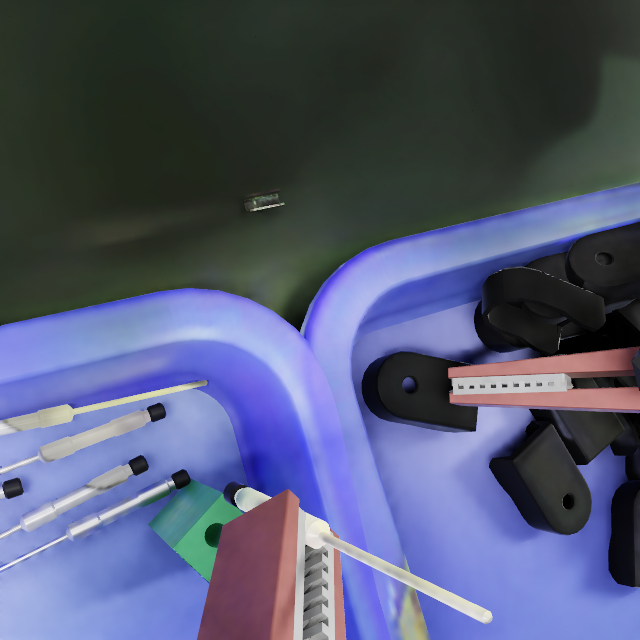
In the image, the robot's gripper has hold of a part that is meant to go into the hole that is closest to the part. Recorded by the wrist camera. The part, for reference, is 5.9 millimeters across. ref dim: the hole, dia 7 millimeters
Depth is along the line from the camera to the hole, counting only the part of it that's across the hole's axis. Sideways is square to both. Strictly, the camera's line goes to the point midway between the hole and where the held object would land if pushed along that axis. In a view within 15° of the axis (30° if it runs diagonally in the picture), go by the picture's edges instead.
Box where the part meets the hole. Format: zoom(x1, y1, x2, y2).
zoom(100, 370, 340, 610)
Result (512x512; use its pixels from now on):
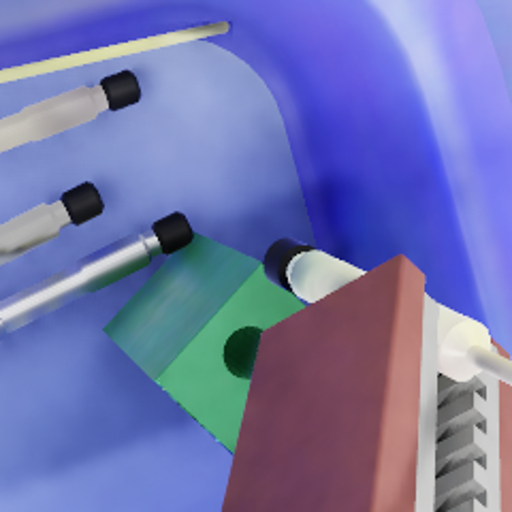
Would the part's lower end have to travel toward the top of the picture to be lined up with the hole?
no
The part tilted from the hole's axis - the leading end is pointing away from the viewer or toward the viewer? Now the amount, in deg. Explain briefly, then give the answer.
If it were straight, the part would be seen about 17° from end-on
It's seen about 29° from end-on
Its back end leans 29 - 17 = 12° away from the viewer, so its leading end points toward the viewer
So: toward, 12°
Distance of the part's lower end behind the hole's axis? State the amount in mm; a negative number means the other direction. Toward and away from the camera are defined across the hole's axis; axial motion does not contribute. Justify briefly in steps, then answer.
Leading end at (282, 260), hole at (248, 352)
Gap along the axis ≈ 25.5 mm
Pushed straight in, it lands at (232, 239)
Its miss has a component of 69.1 px toward the viewer
Scale that way ≈ 6.94 px/mm
Offset = 69.1 / 6.94 = 10.0 mm
So: -10.0
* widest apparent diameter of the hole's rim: 54 px
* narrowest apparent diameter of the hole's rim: 49 px
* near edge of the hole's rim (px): (226, 340)
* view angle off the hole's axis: 18°
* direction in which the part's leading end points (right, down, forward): [-0.54, 0.00, 0.84]
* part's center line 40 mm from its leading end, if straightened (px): (394, 307)
